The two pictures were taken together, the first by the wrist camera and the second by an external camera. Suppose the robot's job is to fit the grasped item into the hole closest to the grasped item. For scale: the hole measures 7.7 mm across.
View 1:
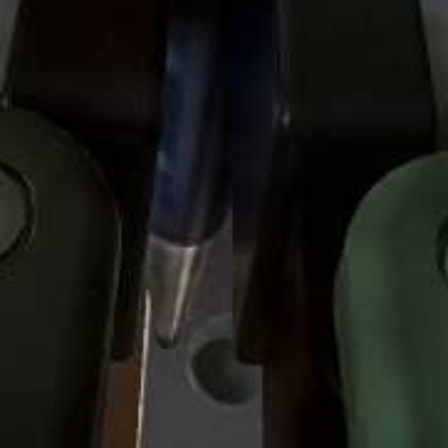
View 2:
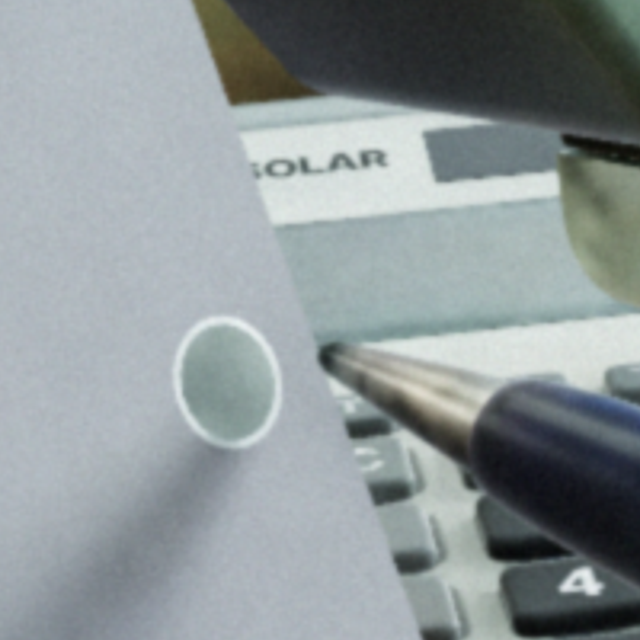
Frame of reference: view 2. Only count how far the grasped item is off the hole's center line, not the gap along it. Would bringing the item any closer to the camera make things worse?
No
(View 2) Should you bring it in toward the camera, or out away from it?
In toward the camera
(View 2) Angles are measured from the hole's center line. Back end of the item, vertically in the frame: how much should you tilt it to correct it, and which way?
27.5°, up
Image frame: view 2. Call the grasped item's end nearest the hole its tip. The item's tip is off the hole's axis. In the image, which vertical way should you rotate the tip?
Down
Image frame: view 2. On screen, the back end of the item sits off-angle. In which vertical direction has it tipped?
Down
